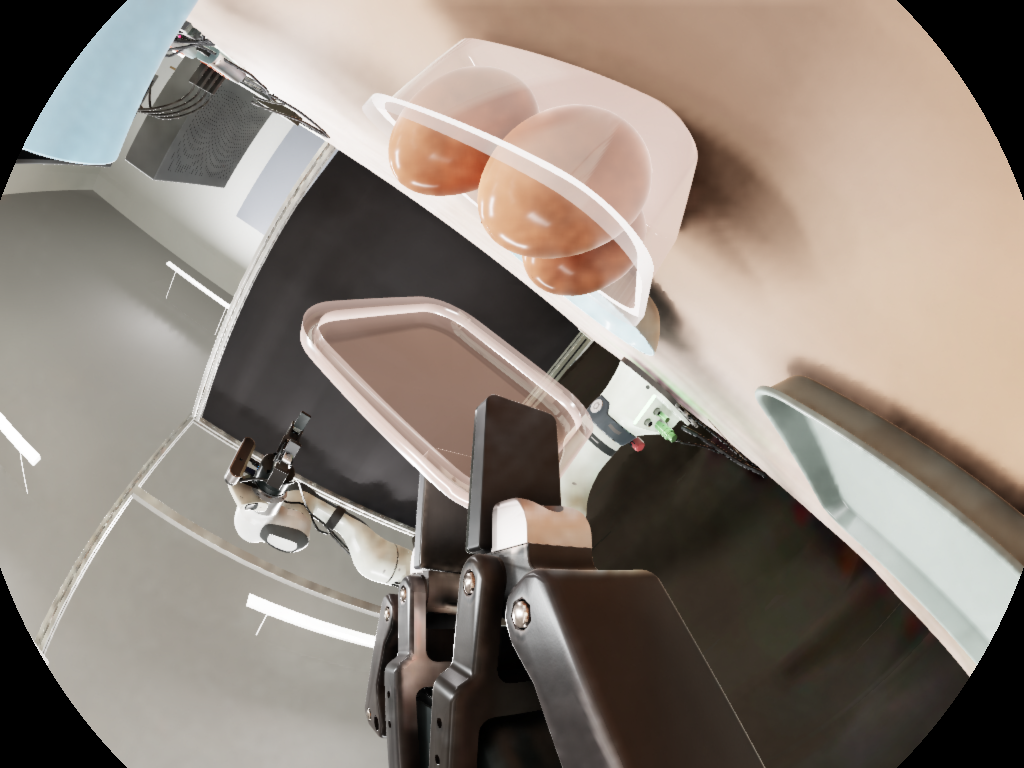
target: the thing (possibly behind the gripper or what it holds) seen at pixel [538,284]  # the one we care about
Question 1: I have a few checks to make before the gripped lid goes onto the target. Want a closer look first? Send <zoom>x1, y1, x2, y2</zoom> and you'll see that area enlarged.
<zoom>230, 130, 650, 550</zoom>
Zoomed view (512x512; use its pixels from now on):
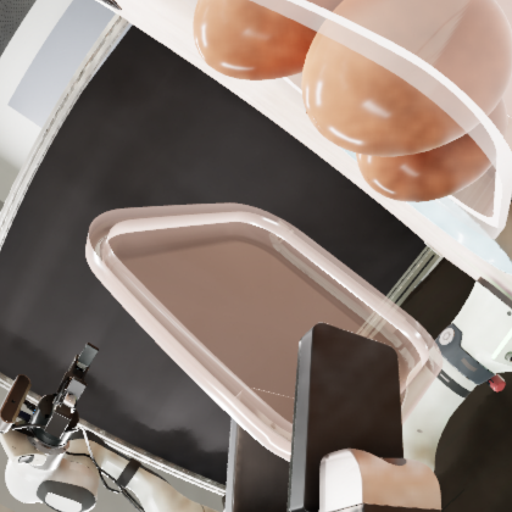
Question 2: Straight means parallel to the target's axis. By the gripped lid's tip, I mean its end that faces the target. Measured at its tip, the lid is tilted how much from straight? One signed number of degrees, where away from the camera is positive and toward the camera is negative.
-13°
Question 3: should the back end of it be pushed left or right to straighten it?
left
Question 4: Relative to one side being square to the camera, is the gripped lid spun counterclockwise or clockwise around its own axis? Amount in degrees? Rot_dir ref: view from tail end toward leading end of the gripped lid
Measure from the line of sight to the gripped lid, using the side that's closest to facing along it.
21 deg counterclockwise
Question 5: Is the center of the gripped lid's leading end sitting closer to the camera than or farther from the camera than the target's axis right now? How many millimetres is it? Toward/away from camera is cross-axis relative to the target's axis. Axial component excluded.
Can't tell exactly from this view: somewhere between 10.0 mm closer and 13.0 mm farther. I'd look again from closer, or from another side.
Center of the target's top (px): (375, 188)
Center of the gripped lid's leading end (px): (287, 292)
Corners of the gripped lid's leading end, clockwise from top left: (60, 213), (262, 202), (454, 350), (349, 497)
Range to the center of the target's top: 13.7 cm
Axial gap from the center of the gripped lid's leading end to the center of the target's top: 41.5 mm
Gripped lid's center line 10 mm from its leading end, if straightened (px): (268, 317)
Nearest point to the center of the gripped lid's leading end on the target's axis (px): (291, 296)
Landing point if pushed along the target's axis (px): (370, 185)
